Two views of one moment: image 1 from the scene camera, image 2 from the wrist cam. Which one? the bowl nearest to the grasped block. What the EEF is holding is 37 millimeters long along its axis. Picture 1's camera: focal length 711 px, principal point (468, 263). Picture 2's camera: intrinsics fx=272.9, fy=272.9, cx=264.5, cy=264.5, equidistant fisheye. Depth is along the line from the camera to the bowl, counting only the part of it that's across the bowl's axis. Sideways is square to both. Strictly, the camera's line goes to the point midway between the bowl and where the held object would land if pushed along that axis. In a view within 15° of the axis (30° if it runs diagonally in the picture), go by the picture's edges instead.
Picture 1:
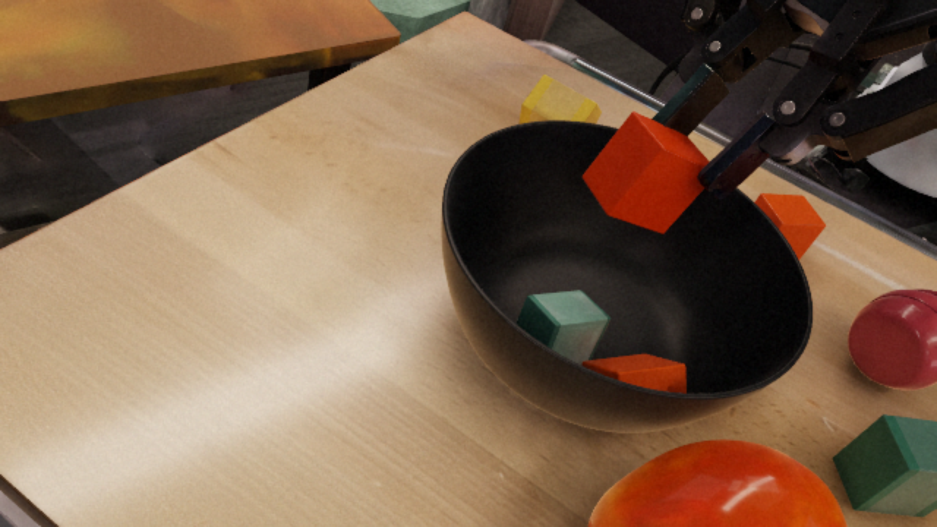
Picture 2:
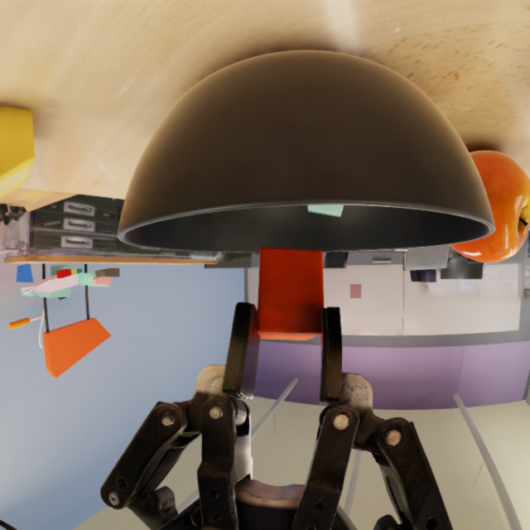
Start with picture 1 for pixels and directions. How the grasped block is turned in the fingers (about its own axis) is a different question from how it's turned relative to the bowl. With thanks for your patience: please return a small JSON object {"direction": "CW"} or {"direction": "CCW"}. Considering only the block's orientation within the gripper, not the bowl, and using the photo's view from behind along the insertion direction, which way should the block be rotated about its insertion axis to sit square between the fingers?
{"direction": "CCW"}

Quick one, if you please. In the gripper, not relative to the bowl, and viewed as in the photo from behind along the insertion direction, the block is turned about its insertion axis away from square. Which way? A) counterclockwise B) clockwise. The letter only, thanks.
B

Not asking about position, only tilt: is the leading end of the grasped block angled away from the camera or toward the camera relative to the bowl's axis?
toward

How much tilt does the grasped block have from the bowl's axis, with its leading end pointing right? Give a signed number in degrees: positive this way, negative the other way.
-11.7

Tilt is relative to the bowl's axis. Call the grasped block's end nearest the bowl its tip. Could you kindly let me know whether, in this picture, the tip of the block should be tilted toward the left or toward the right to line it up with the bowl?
The tip should be tilted toward the right.

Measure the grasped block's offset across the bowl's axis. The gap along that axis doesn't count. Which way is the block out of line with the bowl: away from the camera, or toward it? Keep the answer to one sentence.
It is out of line away from the camera.

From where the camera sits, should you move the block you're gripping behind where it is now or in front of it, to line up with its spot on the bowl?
In front
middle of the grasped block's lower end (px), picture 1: (622, 205)
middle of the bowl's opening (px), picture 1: (630, 235)
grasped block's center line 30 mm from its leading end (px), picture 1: (665, 153)
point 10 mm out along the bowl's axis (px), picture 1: (638, 218)
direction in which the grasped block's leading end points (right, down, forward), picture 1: [-0.51, 0.70, 0.49]
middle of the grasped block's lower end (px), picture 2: (287, 262)
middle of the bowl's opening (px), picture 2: (306, 243)
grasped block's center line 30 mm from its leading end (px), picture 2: (286, 322)
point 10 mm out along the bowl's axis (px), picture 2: (306, 263)
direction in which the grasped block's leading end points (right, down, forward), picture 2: [0.04, -0.94, 0.35]
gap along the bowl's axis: 9.3 mm
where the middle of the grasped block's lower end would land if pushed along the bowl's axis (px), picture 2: (287, 243)
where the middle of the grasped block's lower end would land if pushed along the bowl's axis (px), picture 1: (614, 221)

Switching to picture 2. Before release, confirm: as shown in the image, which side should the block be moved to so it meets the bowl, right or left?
Right
